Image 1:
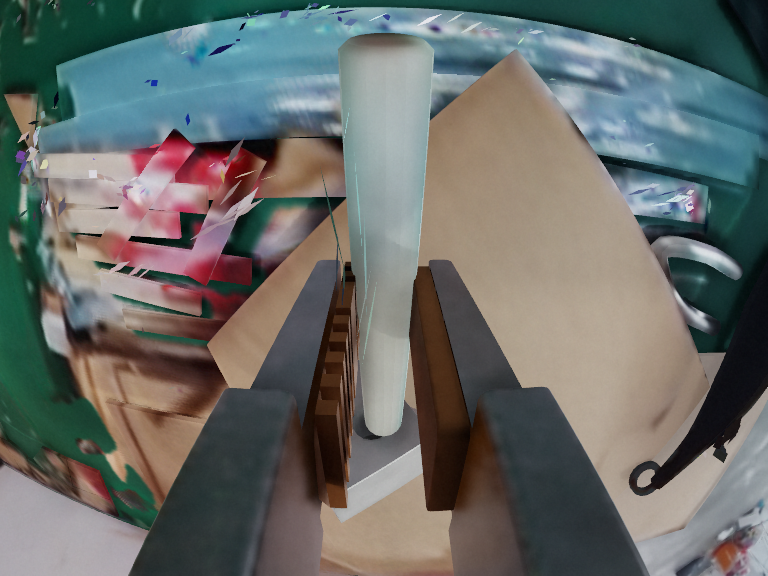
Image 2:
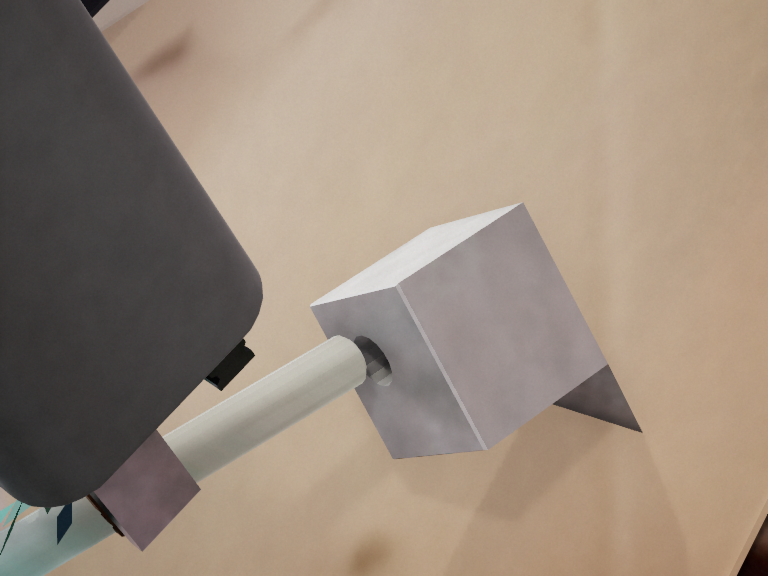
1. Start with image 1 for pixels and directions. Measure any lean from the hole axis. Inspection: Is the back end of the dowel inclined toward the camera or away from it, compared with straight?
The back end is inclined 3° toward the camera.

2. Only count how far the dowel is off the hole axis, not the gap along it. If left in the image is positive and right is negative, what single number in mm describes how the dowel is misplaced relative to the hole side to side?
-3.5 mm

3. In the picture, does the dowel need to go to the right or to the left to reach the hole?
It needs to go to the left.
